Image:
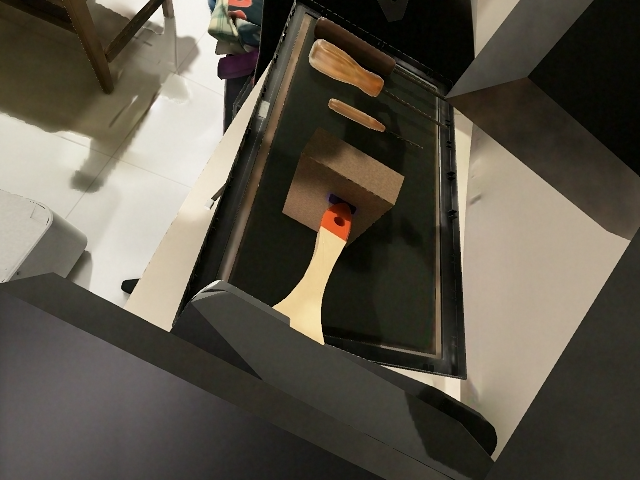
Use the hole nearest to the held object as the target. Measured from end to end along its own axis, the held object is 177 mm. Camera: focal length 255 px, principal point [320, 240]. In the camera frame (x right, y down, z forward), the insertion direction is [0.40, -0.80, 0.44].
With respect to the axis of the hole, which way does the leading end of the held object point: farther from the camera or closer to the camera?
Farther

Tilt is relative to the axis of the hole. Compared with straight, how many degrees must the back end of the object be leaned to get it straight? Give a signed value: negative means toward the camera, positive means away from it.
+13°
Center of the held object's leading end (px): [345, 206]
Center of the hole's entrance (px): [342, 204]
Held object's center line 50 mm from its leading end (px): [322, 252]
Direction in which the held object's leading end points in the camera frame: [0.36, -0.69, 0.63]
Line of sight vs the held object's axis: 41°
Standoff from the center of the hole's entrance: 0.8 mm
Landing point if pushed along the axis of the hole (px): [345, 205]
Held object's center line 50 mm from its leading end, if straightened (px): [319, 259]
